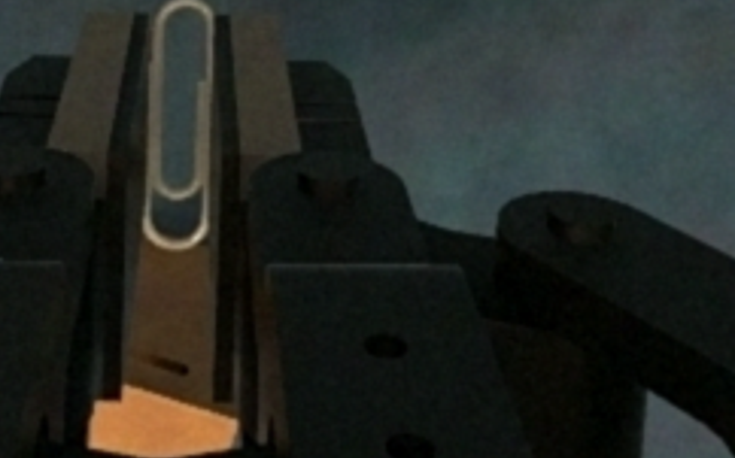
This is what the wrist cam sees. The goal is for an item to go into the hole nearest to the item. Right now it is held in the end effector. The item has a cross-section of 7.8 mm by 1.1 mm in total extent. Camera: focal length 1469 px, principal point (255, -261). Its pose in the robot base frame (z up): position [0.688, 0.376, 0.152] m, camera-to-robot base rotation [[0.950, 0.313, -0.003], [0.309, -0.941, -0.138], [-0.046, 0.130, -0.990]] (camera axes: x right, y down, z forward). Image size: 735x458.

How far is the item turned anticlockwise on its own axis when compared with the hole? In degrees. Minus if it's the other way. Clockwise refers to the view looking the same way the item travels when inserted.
4

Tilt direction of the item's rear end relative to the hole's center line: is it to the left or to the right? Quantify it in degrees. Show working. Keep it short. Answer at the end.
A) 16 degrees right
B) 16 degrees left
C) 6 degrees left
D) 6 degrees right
Leading end at (175, 249)
20 mm back along its center line: (180, 75)
If it were straight, that would be at (231, 82)
The difference has a component of 50.7 px to the left
At about 9.41 px/mm, that's 50.7 / 9.41 = 5.4 mm
Its rear end leans asin(5.4 / 20) = 16° that way, so its leading end points to the right
Final answer: B

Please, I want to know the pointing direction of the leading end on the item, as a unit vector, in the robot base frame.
[0.27, -0.96, -0.04]

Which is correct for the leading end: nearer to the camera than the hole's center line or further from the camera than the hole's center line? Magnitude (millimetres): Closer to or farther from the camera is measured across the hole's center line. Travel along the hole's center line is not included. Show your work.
Leading end at (175, 249), hole at (152, 359)
Gap along the axis ≈ 16.1 mm
Pushed straight in, it lands at (130, 380)
Its miss has a component of 26.6 px nearer to the camera
Scale that way ≈ 5.06 px/mm
Offset = 26.6 / 5.06 = 5.3 mm
Final answer: Nearer, 5.3 mm

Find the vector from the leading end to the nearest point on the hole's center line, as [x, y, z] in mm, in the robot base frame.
[1.8, 0.0, -5.2]

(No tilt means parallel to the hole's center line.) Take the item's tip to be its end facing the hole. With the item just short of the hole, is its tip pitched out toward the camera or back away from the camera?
Back away from the camera

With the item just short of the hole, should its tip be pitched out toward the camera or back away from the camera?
Out toward the camera
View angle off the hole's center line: 59 degrees
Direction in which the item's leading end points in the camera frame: [-0.04, 0.98, 0.17]
